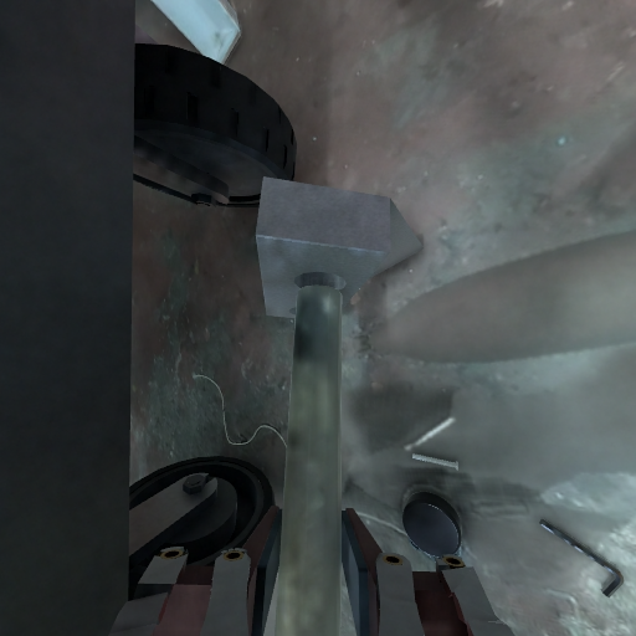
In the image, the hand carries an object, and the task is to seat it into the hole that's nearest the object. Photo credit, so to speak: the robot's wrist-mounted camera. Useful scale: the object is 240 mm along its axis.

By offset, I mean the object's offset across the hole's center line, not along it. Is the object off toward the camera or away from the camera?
away from the camera
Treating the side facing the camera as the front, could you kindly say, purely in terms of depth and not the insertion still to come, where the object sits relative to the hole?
Behind it
